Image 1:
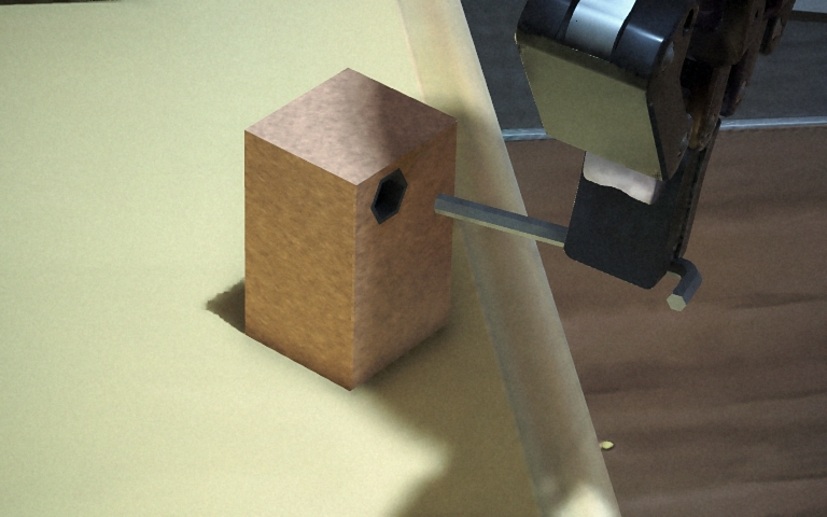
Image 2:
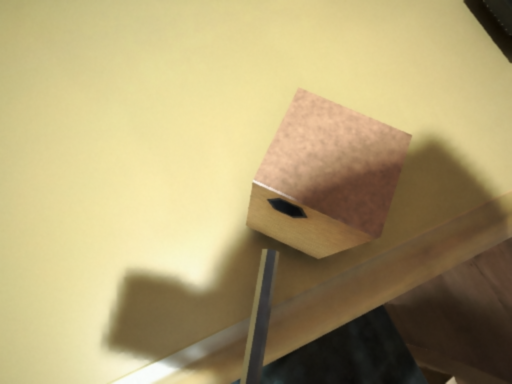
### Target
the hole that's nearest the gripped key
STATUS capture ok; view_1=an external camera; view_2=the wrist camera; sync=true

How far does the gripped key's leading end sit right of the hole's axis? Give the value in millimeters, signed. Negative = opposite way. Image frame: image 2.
0.5

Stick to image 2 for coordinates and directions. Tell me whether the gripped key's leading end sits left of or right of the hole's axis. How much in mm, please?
right, 0.5 mm

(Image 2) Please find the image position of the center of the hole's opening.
[287, 208]

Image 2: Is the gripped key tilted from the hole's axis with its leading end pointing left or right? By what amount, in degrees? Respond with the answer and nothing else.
left, 14.2°

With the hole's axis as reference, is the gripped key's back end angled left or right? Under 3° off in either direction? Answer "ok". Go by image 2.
right

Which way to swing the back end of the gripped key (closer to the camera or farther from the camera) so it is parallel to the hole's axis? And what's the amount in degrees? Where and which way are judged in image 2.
farther, 0.7°

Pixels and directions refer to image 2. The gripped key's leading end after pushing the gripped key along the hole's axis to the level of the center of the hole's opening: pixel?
[290, 205]

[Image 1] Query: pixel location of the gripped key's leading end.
[437, 202]

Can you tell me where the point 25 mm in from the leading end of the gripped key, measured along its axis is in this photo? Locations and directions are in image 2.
[253, 360]

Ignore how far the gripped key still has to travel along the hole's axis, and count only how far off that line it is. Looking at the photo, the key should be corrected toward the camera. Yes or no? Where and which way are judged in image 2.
No

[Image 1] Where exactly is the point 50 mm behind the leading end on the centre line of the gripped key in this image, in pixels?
[652, 261]

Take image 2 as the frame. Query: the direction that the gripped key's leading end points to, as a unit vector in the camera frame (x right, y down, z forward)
[0.18, -0.92, 0.34]

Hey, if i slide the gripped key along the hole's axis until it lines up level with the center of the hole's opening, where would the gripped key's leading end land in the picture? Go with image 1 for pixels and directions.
[390, 179]

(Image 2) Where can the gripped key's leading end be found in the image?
[271, 250]

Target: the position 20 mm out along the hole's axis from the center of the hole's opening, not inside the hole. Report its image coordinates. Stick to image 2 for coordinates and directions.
[257, 275]

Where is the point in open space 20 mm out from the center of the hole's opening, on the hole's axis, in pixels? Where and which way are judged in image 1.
[460, 231]

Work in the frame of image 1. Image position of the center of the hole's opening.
[389, 196]

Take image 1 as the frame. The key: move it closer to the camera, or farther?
Farther

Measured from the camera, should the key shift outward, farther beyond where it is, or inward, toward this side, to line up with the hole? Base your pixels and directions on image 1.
Outward
